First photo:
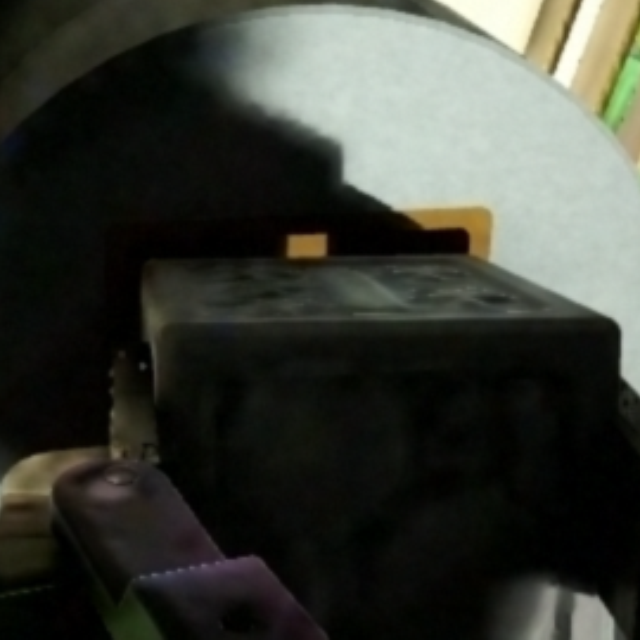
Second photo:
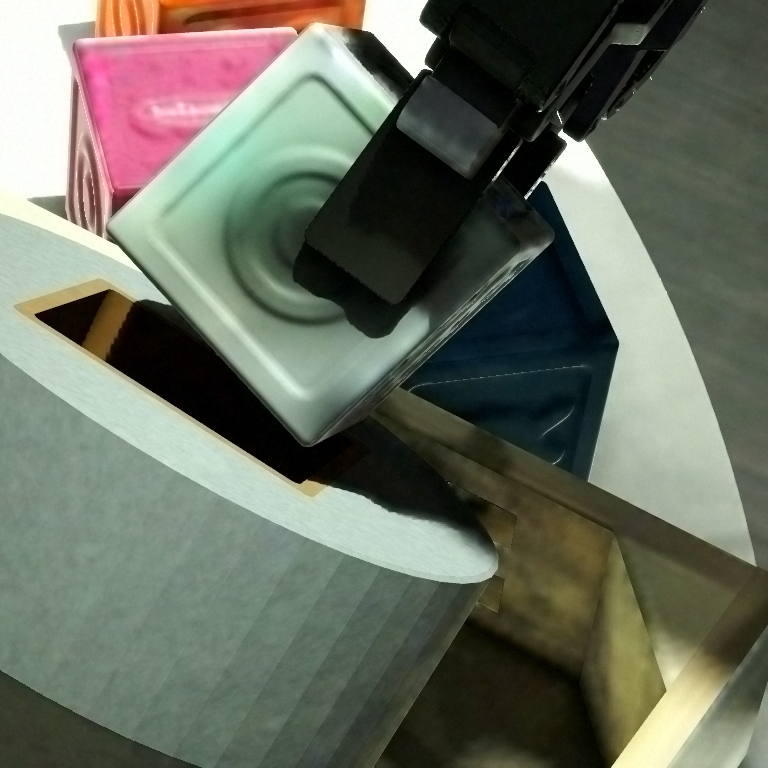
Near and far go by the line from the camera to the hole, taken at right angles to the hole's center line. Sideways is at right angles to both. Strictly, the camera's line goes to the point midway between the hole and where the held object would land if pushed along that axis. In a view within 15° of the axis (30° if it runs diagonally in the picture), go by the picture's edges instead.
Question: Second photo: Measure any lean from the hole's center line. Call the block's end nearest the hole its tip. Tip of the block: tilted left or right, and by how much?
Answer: Left by 15°
